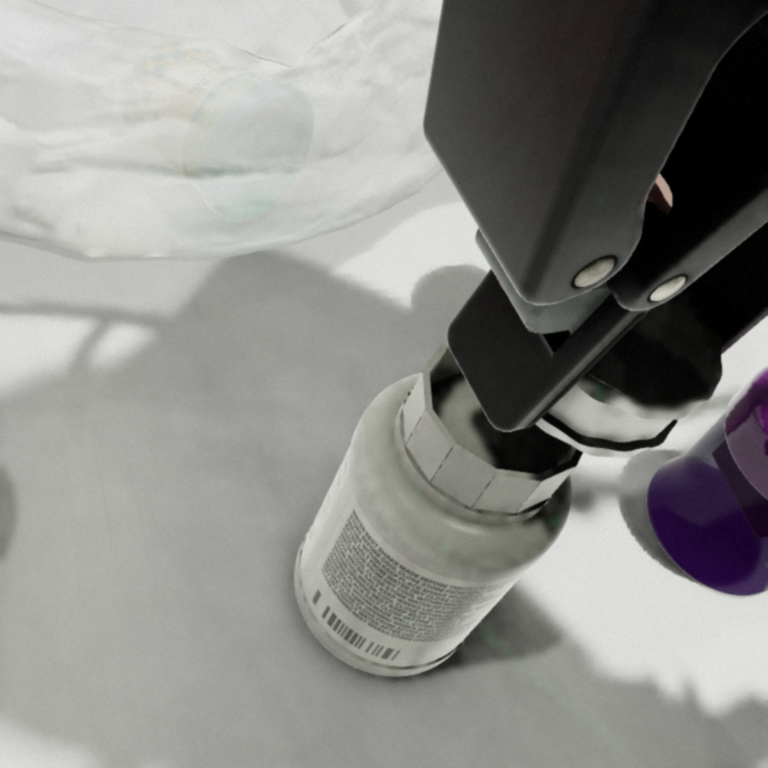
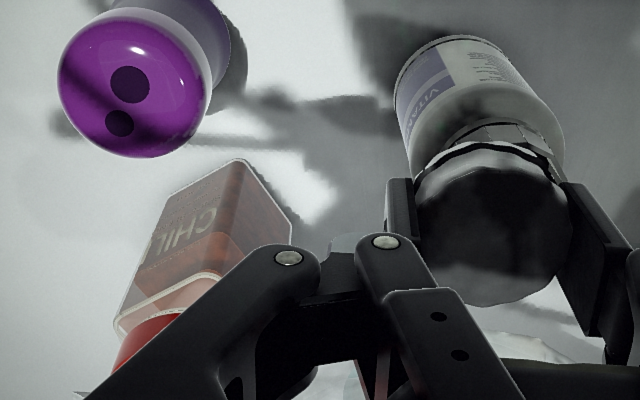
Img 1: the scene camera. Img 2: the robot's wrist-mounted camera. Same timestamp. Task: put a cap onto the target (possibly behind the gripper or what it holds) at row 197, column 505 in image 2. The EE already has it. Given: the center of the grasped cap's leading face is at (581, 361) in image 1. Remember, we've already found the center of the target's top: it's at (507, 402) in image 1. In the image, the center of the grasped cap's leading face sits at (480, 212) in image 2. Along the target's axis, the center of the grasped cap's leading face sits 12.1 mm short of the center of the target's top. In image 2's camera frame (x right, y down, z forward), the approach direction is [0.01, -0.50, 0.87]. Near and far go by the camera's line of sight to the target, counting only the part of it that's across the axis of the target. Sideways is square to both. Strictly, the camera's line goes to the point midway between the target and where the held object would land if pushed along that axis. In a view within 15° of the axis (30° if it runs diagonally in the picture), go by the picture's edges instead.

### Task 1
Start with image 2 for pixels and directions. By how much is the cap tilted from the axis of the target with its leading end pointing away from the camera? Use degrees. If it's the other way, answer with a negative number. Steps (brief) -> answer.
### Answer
Leading end at (480, 212)
10 mm back along its center line: (487, 231)
If it were straight, that would be at (489, 233)
The difference has a component of 3.1 px closer to the camera
At about 3.38 px/mm, that's 3.1 / 3.38 = 0.9 mm
Its back end leans asin(0.9 / 10) = 5° that way, so its leading end points farther from the camera
Final answer: 5
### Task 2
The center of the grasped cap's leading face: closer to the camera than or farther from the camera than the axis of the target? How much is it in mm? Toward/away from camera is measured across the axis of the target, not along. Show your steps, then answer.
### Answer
Image 2: leading end at (480, 212), target at (505, 197)
Image 1: leading end at (581, 361), target at (507, 402)
Let g be the gap along the axis, d the offset away from image 2's camera, and s the offset to the right in image 2
s ≈ -7.4 mm
In image 2 it looks 0.9 mm out along the axis: 0.55 g + 0.84 d + 0.03 s = 0.9
In image 1 it looks 13.5 mm out along the axis: 0.69 g + 0.03 d - 0.72 s = 13.5
Solving: g = 12.1 mm, d = -6.6 mm
Final answer: Closer, 6.6 mm
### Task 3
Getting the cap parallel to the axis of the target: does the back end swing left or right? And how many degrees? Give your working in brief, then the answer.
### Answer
Leading end at (480, 212)
10 mm back along its center line: (487, 231)
If it were straight, that would be at (489, 233)
The difference has a component of 0.8 px left
At about 4.19 px/mm, that's 0.8 / 4.19 = 0.2 mm
Its back end leans asin(0.2 / 10) = 1° that way, so its leading end points right
Final answer: Right, 1°
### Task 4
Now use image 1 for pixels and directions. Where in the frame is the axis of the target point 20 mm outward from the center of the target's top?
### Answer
(552, 334)
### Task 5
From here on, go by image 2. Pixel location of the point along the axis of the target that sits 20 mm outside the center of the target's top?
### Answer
(525, 237)
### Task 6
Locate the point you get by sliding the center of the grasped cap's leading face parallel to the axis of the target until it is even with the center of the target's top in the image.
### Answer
(471, 190)
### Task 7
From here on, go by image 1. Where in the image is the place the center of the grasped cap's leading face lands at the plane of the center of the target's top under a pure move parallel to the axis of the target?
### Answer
(552, 400)
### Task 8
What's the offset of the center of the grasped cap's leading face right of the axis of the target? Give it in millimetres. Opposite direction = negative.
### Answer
6.7
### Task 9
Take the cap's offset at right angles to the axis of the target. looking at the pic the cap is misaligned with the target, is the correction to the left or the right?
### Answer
to the left
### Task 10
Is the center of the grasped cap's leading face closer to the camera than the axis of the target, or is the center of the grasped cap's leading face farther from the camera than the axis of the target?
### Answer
Farther
